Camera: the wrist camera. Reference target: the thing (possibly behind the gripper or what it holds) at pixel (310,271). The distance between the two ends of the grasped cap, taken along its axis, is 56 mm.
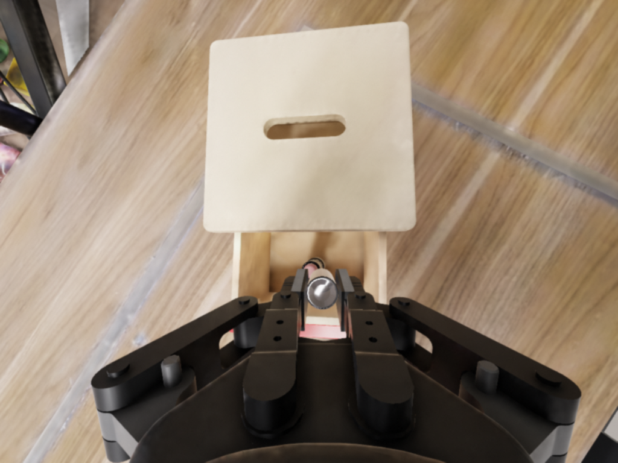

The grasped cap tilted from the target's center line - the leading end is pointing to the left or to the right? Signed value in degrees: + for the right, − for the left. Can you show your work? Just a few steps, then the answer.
Leading end at (321, 280)
50 mm back along its center line: (322, 291)
If it were straight, that would be at (316, 290)
The difference has a component of 5.9 px to the right
At about 1.74 px/mm, that's 5.9 / 1.74 = 3.4 mm
Its rear end leans asin(3.4 / 50) = 4° that way, so its leading end points to the left
=> -4
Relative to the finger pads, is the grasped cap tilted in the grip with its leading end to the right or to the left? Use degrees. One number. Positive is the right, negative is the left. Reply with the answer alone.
0
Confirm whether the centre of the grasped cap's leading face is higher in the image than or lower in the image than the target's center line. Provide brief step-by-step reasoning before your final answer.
Leading end at (321, 280), target at (310, 271)
Gap along the axis ≈ 2.8 mm
Pushed straight on, it lands at (321, 280)
Its miss has a component of 8.6 px toward the bottom of the picture
Scale that way ≈ 1.27 px/mm
Offset = 8.6 / 1.27 = 6.8 mm
=> Lower
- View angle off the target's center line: 8°
